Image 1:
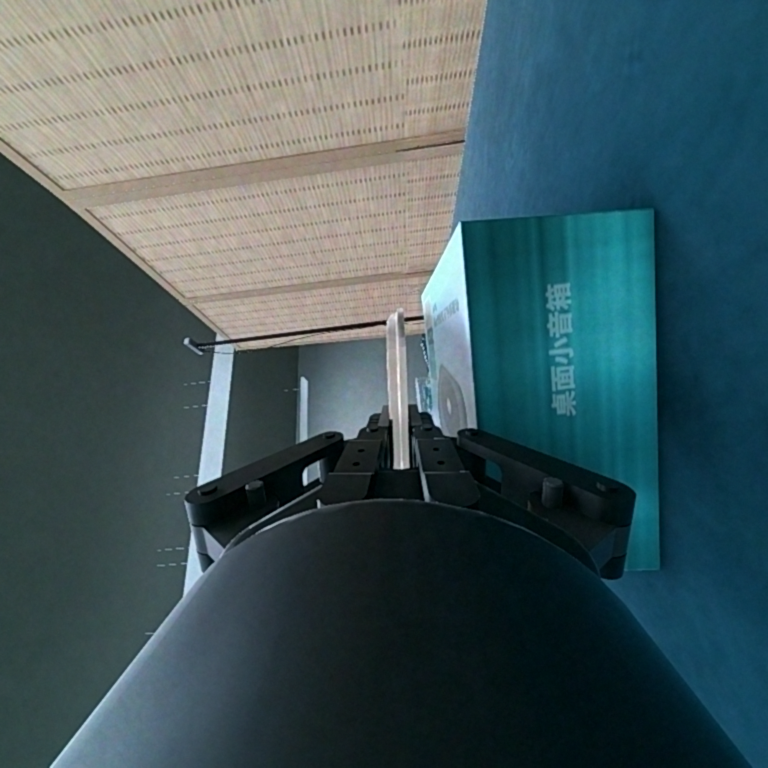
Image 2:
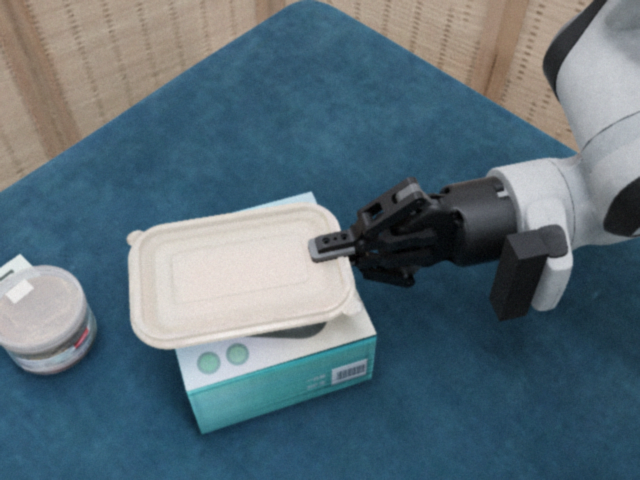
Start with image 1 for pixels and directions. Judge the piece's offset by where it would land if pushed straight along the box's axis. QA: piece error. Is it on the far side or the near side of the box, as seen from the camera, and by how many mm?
Far side, 13.4 mm
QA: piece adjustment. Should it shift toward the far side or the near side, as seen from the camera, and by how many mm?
Near side, 13.4 mm
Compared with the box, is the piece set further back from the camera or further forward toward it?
Further back
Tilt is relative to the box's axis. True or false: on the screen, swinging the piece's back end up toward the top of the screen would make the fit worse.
True
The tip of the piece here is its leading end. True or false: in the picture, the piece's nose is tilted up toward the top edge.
False
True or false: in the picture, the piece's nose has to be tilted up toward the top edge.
True
